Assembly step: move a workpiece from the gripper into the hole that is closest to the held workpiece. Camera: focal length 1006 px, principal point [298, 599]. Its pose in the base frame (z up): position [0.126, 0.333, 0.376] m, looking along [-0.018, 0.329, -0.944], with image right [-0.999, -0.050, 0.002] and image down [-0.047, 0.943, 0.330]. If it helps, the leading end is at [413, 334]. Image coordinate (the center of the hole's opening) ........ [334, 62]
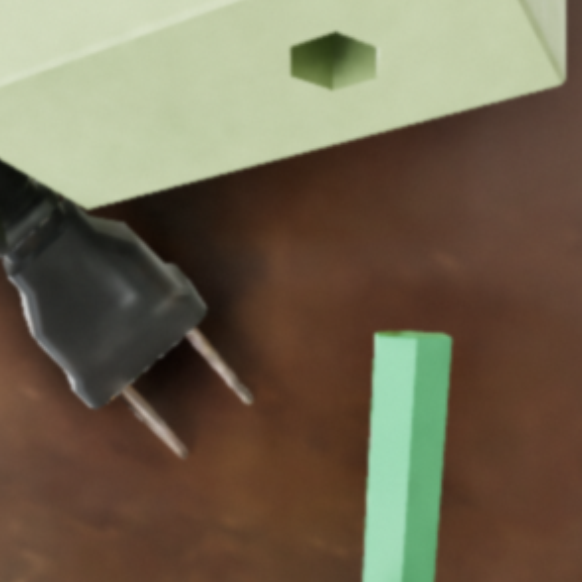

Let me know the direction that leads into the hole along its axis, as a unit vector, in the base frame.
[0.03, -0.93, -0.38]

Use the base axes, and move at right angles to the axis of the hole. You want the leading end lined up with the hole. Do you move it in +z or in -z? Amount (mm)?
+z, 8.4 mm

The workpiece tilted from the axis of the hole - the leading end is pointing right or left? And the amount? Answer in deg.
Right, 2.5°

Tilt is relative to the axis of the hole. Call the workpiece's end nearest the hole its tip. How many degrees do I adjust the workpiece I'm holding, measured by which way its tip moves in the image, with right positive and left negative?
-2.5°

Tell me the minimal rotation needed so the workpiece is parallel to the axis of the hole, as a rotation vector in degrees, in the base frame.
[22, 1, 1]

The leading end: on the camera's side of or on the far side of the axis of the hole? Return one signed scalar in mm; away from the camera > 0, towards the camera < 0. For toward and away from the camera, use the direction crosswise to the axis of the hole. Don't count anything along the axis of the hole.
9.7

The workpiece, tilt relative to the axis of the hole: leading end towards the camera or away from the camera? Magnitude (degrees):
Towards, 21.9°

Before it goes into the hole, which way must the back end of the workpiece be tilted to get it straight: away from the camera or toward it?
The back end must be tilted 21.9° toward the camera.

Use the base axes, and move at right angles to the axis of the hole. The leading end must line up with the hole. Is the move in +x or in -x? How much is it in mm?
+x, 8.1 mm
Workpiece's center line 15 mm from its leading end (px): [403, 489]
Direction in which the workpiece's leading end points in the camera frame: [0.03, -0.94, -0.33]
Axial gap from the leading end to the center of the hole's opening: 20.8 mm
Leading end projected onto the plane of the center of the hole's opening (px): [414, 119]
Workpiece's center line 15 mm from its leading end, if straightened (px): [412, 491]
